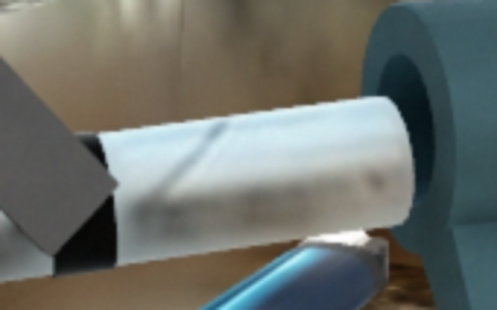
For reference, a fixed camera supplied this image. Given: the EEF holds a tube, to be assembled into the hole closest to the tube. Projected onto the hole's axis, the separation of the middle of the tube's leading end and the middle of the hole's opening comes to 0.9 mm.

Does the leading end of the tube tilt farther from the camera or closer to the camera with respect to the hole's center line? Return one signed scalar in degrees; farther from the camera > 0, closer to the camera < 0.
-1

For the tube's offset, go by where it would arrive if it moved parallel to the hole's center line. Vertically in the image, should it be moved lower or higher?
Higher

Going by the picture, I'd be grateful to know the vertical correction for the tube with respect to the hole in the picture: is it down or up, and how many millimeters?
Up, 4.1 mm

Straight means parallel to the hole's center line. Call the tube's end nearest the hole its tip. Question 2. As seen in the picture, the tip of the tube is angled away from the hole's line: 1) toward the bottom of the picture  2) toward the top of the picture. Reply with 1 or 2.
2

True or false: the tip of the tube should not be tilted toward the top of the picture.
True

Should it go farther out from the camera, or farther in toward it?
Farther in toward the camera, 4.3 mm.

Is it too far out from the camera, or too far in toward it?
Too far out from the camera, 4.3 mm.

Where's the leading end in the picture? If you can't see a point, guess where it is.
x=390, y=160

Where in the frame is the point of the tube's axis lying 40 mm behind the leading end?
x=119, y=199

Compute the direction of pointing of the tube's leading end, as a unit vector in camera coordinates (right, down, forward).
[0.99, -0.14, 0.09]

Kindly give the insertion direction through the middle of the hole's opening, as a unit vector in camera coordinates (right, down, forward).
[0.99, -0.11, 0.11]

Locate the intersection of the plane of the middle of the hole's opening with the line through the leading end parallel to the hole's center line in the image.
x=396, y=159

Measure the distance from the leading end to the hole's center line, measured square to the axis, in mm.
5.9 mm
